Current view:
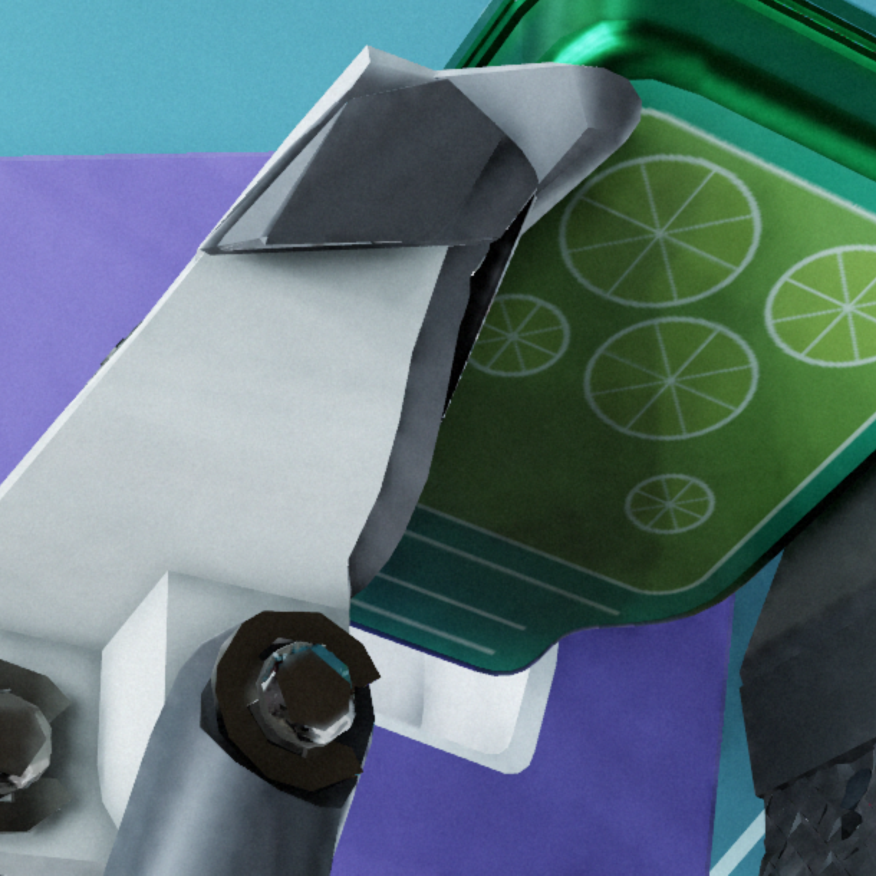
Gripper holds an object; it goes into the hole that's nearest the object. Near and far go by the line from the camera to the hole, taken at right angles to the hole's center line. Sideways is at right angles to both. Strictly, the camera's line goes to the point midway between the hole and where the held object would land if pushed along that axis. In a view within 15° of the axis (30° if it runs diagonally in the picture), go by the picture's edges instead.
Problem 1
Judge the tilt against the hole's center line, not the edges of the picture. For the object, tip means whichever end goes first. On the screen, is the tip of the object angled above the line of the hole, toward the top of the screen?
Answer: No
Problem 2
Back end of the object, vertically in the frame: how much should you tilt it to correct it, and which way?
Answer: 7°, down
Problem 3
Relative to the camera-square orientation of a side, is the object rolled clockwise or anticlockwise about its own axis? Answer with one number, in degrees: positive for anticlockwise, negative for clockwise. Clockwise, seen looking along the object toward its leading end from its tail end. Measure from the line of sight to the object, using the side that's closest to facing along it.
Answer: 29
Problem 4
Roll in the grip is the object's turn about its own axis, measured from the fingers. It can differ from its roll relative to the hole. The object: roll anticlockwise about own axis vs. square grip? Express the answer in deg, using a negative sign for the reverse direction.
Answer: 1
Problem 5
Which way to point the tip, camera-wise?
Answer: Away from the camera.
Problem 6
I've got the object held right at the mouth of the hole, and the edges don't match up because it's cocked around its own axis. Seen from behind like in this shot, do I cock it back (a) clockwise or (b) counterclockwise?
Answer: a
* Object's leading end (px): [393, 575]
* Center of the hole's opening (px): [315, 576]
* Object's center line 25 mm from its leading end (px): [545, 402]
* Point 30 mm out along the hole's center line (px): [473, 440]
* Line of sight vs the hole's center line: 34°
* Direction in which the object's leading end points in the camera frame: [-0.50, 0.60, 0.62]
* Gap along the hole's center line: 12.7 mm
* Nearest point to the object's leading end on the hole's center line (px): [377, 522]
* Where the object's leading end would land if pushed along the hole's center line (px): [330, 626]
